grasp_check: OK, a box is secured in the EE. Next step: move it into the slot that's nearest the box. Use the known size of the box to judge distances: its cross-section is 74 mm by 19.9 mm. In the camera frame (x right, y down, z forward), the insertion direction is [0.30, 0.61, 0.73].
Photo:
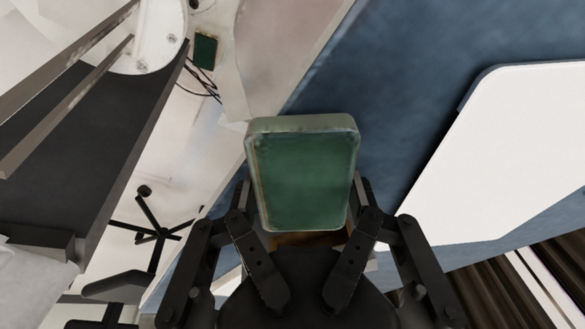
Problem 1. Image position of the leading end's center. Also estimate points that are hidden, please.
x=302, y=222
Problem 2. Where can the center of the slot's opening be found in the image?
x=308, y=239
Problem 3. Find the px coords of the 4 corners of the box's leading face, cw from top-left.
x=269, y=214, x=336, y=212, x=339, y=230, x=267, y=232
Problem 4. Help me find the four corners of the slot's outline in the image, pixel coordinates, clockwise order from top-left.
x=272, y=237, x=344, y=221, x=350, y=242, x=273, y=259
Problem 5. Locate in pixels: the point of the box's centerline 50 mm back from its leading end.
x=302, y=186
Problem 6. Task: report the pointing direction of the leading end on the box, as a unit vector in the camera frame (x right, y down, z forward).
[0.04, 0.75, 0.66]
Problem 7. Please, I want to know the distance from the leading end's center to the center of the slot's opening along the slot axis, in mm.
19.2 mm
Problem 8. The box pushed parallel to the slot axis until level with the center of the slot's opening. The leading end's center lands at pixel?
x=308, y=230
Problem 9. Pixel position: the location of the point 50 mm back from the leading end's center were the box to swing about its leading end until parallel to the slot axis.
x=285, y=195
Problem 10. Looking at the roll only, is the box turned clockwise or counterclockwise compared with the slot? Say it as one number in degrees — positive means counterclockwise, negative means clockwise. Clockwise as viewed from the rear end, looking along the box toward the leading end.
-4
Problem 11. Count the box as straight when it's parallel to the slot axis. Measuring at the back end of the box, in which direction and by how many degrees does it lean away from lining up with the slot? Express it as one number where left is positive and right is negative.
-15°
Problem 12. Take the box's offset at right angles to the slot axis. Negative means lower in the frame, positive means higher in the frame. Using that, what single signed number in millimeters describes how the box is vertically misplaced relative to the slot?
+9.8 mm
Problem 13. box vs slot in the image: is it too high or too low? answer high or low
high
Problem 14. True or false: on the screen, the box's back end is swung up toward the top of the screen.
True
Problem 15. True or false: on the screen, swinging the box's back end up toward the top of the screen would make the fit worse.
True
